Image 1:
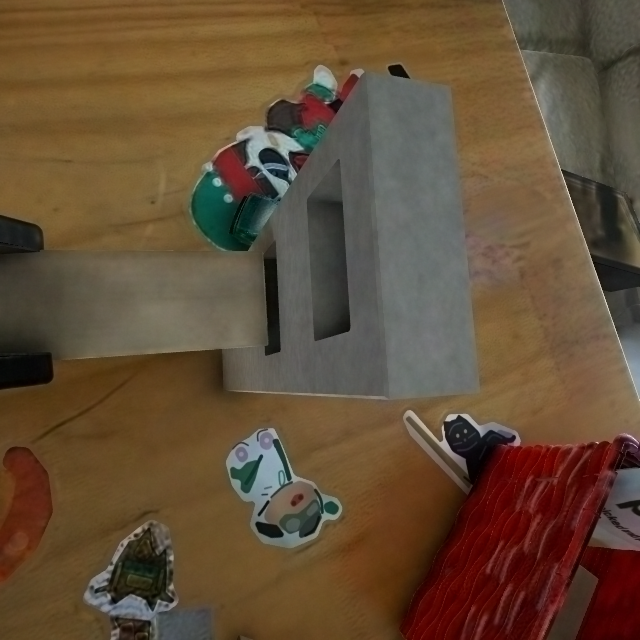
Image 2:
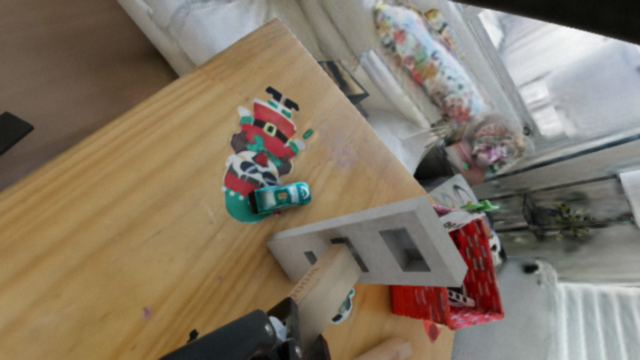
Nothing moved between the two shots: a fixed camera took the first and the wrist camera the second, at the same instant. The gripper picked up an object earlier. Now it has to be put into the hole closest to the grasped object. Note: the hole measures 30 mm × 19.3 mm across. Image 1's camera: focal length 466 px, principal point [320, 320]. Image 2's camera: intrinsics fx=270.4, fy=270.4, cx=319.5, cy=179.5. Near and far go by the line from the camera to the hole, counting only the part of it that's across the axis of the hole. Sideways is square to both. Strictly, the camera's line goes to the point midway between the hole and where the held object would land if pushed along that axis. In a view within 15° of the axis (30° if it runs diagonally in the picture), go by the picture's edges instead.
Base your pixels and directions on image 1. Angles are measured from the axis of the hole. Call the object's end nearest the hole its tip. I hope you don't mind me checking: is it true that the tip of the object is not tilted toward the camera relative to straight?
Yes
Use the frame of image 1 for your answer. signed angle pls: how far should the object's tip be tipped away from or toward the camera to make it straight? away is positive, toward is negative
-2°
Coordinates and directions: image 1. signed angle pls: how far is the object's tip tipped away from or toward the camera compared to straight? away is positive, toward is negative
+2°
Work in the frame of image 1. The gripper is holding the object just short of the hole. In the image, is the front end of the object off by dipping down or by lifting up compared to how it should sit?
up
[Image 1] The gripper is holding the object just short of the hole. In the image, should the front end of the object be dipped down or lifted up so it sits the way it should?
down
